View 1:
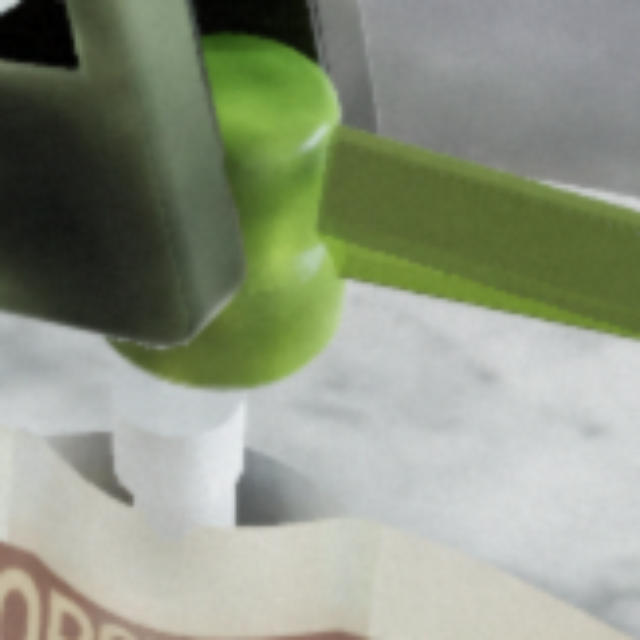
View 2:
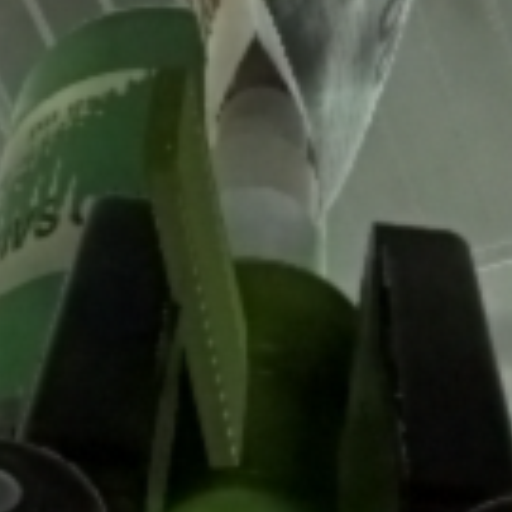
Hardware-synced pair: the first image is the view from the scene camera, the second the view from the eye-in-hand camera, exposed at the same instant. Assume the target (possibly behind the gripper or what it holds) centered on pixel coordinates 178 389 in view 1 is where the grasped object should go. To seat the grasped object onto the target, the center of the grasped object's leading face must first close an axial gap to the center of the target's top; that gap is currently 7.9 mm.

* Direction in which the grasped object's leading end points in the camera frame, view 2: [0.07, -0.71, 0.70]
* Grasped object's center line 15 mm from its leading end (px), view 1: (229, 154)
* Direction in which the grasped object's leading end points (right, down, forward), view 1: [-0.09, 0.70, 0.71]
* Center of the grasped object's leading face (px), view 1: (210, 317)
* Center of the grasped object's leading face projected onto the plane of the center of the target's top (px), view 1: (210, 397)
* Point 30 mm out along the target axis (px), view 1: (175, 47)

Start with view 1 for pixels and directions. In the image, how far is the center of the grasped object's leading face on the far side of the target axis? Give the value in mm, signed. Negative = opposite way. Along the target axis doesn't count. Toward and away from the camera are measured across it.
-0.9
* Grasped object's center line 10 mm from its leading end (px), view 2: (245, 426)

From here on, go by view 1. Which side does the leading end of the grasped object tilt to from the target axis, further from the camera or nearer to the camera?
Further

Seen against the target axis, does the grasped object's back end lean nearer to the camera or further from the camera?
Nearer
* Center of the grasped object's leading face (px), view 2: (252, 327)

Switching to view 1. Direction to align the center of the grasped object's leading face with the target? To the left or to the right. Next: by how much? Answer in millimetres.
2.3 mm left
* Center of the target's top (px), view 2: (252, 238)

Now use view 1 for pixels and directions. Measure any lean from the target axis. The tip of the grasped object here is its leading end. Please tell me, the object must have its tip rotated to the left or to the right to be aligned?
To the right.

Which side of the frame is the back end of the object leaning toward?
Right
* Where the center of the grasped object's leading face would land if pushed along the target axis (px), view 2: (256, 264)
